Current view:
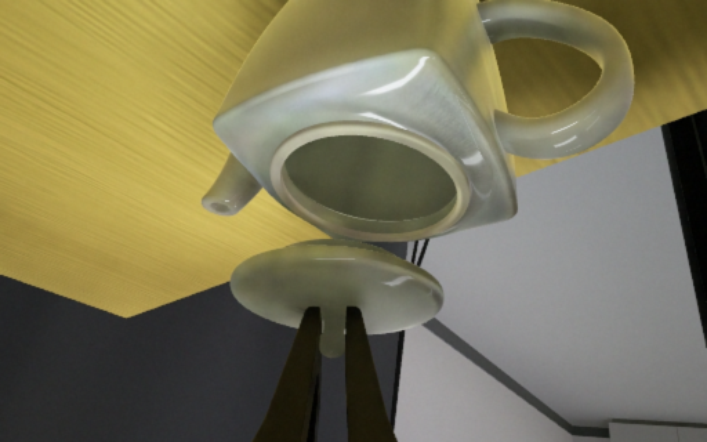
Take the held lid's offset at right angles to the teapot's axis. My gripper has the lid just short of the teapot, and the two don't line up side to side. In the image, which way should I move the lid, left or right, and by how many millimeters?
Right, 3.6 mm
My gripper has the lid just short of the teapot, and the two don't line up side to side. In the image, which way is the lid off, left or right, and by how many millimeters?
Left, 3.6 mm
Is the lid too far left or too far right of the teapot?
left
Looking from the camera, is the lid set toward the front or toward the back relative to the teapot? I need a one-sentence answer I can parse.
It is set toward the back.
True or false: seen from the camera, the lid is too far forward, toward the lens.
False
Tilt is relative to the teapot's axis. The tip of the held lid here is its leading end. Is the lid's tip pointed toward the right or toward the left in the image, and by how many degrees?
Toward the left, 5°
